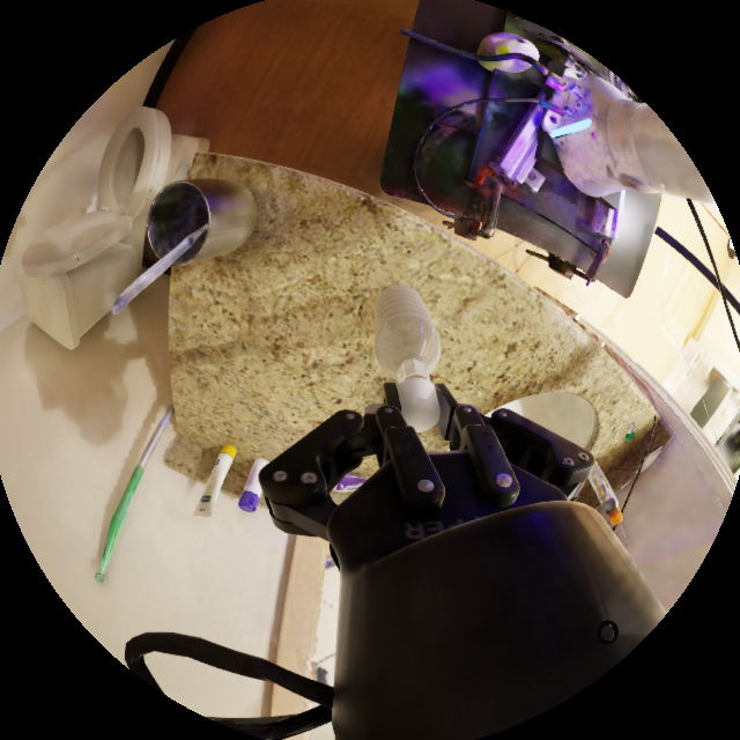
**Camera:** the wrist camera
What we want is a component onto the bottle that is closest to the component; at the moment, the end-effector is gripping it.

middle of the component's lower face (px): [414, 394]
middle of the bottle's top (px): [415, 386]
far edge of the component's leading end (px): [416, 408]
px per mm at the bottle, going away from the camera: 1.1
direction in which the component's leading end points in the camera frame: [-0.01, -0.64, 0.76]
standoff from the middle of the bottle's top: 14 mm
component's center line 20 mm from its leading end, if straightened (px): [417, 415]
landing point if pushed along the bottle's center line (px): [411, 381]
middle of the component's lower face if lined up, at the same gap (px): [417, 398]

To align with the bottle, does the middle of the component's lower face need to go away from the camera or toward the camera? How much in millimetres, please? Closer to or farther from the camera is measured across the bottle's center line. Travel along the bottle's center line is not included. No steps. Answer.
away, 5 mm

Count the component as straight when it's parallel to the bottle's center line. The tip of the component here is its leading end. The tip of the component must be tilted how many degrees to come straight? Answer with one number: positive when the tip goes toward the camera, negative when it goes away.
-7.0°
